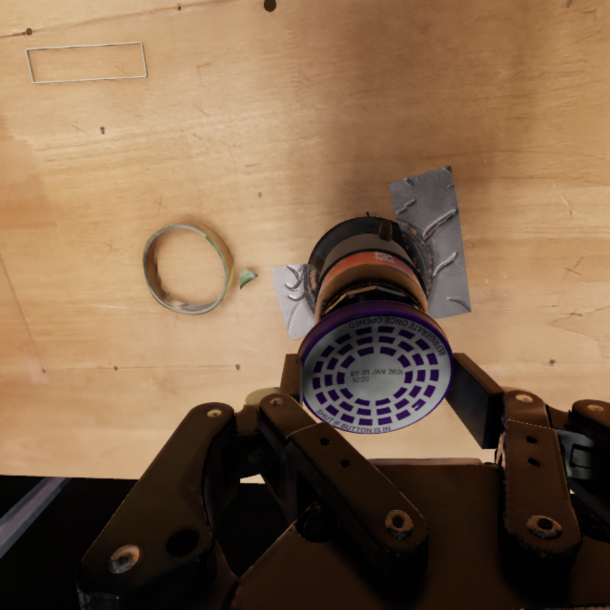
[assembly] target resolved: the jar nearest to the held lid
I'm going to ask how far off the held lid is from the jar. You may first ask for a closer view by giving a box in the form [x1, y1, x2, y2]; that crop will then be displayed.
[190, 160, 500, 470]
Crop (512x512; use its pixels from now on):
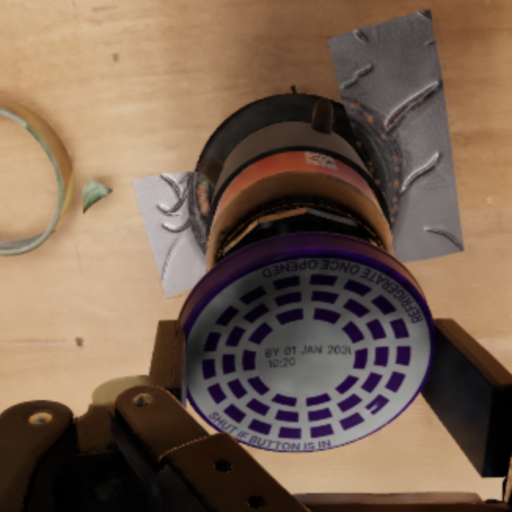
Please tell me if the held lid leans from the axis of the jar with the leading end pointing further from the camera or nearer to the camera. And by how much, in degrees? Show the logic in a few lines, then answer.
Leading end at [300, 342]
10 mm back along its center line: [306, 367]
If it were straight, that would be at [302, 361]
The difference has a component of 6.6 px further from the camera
At about 3.52 px/mm, that's 6.6 / 3.52 = 1.9 mm
Its rear end leans asin(1.9 / 10) = 11° that way, so its leading end points nearer to the camera
Final answer: 11 degrees nearer
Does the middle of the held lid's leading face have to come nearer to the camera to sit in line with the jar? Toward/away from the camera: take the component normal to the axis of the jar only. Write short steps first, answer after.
Leading end at [300, 342], jar at [302, 301]
Gap along the axis ≈ 40.7 mm
Pushed straight on, it lands at [295, 281]
Its miss has a component of 19.9 px nearer to the camera
Scale that way ≈ 2.79 px/mm
Offset = 19.9 / 2.79 = 7.1 mm
Final answer: no
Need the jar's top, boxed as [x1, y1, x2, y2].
[211, 213, 397, 381]
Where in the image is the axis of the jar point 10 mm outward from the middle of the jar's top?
[303, 314]
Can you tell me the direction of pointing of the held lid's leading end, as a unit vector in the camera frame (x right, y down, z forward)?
[0.00, -0.49, 0.87]
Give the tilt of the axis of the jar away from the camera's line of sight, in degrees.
25
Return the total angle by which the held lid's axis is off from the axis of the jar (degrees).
12
